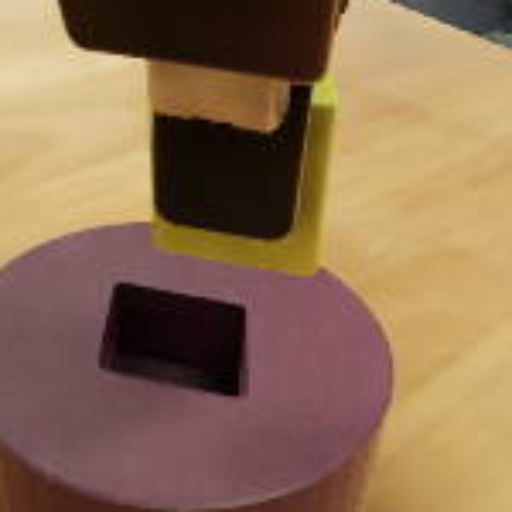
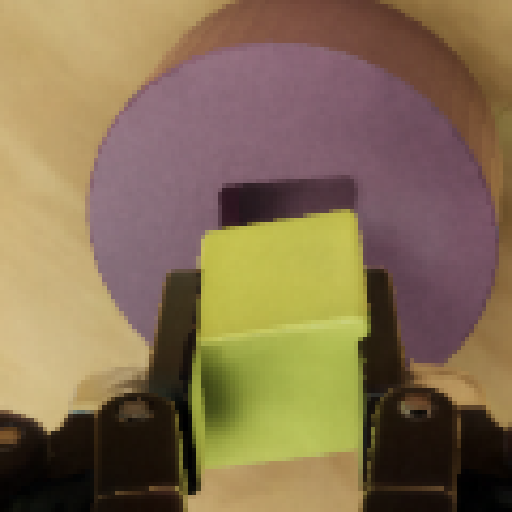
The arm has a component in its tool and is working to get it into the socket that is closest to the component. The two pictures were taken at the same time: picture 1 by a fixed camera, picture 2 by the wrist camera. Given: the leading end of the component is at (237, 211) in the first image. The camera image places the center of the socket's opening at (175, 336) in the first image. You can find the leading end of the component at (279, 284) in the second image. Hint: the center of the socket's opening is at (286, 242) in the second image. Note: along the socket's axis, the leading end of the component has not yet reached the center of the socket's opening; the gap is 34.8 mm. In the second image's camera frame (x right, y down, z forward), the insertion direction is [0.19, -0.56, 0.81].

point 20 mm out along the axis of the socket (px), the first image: (180, 255)
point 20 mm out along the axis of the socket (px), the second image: (269, 289)
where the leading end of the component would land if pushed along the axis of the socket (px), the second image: (309, 200)
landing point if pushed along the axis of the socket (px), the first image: (222, 360)
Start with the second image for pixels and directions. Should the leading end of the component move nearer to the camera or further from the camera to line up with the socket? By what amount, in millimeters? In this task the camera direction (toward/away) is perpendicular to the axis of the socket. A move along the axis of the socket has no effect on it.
further, 11.7 mm
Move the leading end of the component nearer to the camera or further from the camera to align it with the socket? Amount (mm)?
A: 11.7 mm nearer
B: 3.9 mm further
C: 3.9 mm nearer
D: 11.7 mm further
D
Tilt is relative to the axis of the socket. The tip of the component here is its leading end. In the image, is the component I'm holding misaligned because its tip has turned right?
No
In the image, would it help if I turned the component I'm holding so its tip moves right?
Yes
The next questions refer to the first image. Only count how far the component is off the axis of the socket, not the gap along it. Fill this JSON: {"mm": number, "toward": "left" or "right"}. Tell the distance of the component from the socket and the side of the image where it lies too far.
{"mm": 9.8, "toward": "right"}
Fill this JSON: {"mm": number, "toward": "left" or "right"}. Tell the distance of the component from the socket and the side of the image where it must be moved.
{"mm": 9.8, "toward": "left"}
